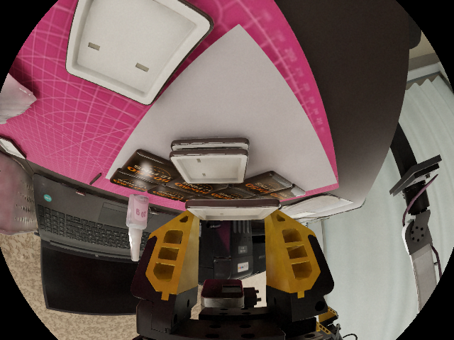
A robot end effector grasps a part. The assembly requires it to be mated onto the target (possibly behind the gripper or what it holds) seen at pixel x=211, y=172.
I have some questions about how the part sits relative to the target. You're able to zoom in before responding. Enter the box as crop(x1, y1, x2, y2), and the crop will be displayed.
crop(140, 50, 350, 260)
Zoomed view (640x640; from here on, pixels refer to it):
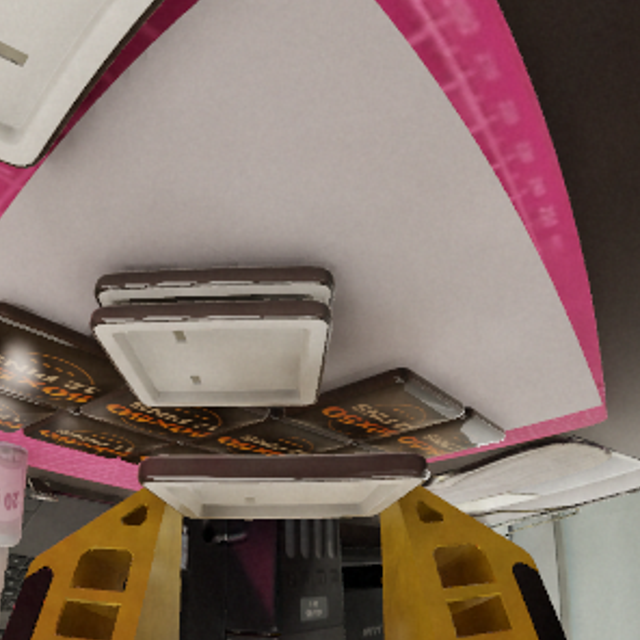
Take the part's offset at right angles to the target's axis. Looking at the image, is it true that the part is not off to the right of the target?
No
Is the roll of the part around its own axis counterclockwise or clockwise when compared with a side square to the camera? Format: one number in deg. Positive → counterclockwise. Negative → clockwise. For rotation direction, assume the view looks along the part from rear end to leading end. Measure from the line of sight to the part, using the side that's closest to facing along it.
-1
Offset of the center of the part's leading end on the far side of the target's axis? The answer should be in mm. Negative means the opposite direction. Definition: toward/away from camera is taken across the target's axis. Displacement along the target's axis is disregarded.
-5
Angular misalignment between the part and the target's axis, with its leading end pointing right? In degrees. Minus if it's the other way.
0
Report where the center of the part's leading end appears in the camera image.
x=282, y=475
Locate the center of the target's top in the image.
x=218, y=372
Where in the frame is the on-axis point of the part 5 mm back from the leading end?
x=282, y=499
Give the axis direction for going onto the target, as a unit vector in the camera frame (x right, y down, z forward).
[-0.01, -0.91, 0.42]
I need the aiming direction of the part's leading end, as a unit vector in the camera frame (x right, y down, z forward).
[0.00, -0.91, 0.41]
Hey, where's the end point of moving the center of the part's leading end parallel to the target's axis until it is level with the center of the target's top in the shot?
x=280, y=364
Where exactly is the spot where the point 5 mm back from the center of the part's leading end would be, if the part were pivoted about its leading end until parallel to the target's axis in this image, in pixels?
x=282, y=499
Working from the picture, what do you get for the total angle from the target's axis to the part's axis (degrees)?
0°
